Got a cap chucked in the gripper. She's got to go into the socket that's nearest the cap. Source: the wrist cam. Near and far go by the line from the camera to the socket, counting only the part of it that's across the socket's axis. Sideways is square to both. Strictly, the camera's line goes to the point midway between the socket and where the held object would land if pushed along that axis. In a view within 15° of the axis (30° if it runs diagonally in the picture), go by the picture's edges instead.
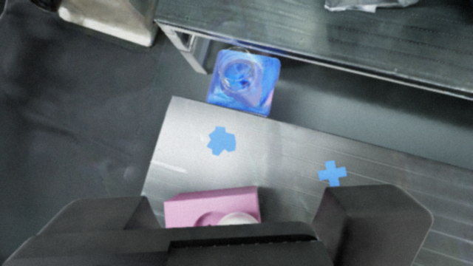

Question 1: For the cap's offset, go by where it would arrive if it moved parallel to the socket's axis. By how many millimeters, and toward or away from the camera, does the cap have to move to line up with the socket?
8.0 mm away from the camera.
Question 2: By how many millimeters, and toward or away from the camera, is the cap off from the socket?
8.0 mm toward the camera.
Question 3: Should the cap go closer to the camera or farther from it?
Farther
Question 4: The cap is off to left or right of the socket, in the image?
Right
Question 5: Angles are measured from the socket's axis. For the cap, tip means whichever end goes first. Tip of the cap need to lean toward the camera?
Yes
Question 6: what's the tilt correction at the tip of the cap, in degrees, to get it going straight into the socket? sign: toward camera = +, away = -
+11.8°
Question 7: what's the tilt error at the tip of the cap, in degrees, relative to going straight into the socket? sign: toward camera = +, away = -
-11.8°
